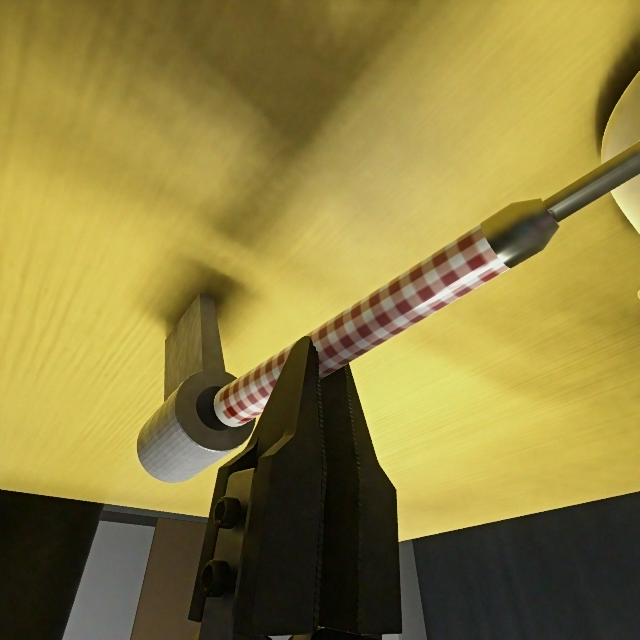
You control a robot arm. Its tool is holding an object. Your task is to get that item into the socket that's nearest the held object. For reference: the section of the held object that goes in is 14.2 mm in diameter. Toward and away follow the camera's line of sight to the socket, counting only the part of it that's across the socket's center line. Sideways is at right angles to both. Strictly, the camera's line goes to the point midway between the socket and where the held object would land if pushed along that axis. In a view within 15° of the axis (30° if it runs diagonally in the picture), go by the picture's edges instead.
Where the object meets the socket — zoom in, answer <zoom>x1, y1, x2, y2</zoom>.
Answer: <zoom>160, 350, 290, 480</zoom>
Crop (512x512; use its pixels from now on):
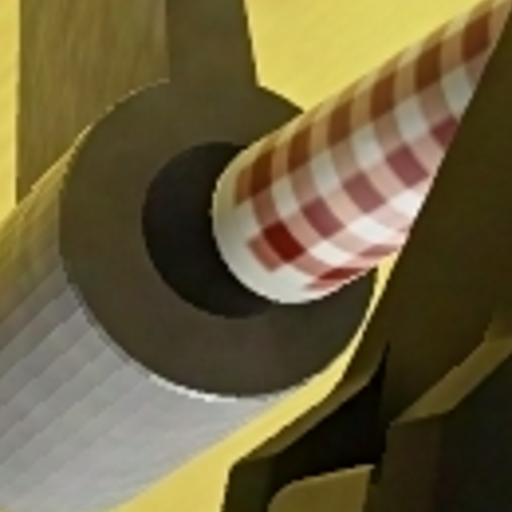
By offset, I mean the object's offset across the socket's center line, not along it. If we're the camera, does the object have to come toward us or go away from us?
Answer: away from us
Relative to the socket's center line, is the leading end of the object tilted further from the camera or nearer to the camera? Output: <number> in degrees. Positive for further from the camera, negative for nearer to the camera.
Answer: -1
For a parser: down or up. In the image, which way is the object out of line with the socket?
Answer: down
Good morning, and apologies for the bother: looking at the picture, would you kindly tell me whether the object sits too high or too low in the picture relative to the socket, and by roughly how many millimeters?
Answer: Too low, by 3 mm
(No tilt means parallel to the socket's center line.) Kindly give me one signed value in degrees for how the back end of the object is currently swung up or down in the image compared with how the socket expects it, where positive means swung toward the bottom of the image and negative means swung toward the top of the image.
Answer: +5°
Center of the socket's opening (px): (231, 227)
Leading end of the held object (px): (275, 228)
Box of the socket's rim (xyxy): [142, 142, 314, 317]
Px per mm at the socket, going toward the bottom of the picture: 10.6
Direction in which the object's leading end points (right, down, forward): [-0.66, 0.46, 0.59]
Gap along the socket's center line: 12 mm
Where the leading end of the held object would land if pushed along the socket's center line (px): (214, 278)
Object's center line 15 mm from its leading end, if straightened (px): (360, 159)
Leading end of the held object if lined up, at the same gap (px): (291, 177)
